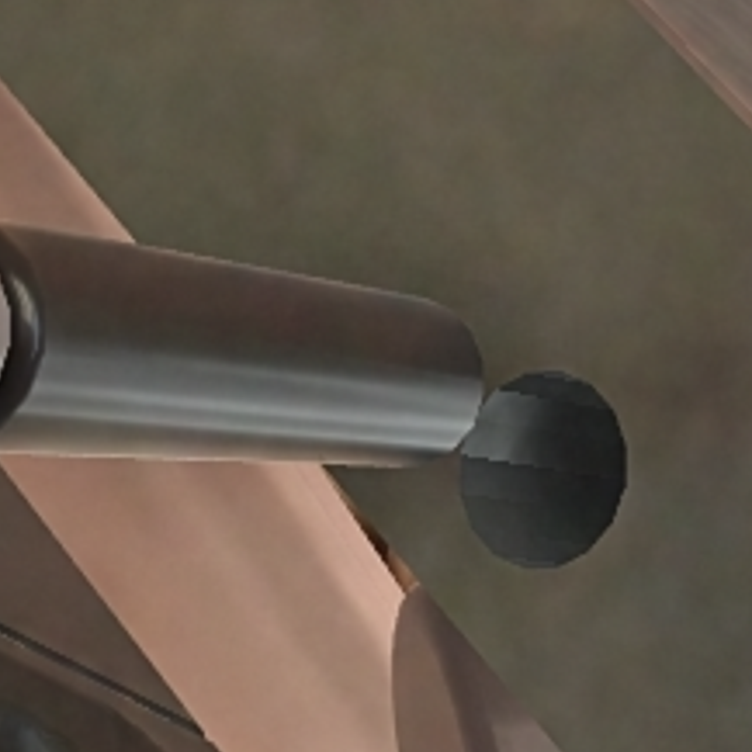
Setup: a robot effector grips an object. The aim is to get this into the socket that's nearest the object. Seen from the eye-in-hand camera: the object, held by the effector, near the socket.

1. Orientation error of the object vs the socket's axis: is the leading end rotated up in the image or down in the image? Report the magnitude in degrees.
2° up
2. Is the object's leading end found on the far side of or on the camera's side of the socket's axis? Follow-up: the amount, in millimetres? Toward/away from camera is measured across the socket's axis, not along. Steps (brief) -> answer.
Leading end at (422, 383), socket at (541, 469)
Gap along the axis ≈ 13.1 mm
Pushed straight in, it lands at (565, 409)
Its miss has a component of 13.4 px towards the camera
Scale that way ≈ 16.27 px/mm
Offset = 13.4 / 16.27 = 0.8 mm
Answer: 0.8 mm to the camera's side
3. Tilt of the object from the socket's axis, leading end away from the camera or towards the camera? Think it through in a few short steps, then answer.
If it were straight, the object would be seen about 35° from end-on
It's seen about 28° from end-on
Its back end leans 35 - 28 = 7° towards the camera, so its leading end points away from the camera
Answer: away
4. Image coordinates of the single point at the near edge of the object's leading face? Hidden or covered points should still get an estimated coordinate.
(497, 395)
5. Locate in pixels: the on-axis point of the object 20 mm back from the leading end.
(219, 361)
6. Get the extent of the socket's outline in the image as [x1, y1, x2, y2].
[459, 370, 626, 569]
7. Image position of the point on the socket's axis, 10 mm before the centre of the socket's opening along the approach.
(432, 452)
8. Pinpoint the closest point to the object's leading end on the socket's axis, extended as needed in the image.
(397, 446)
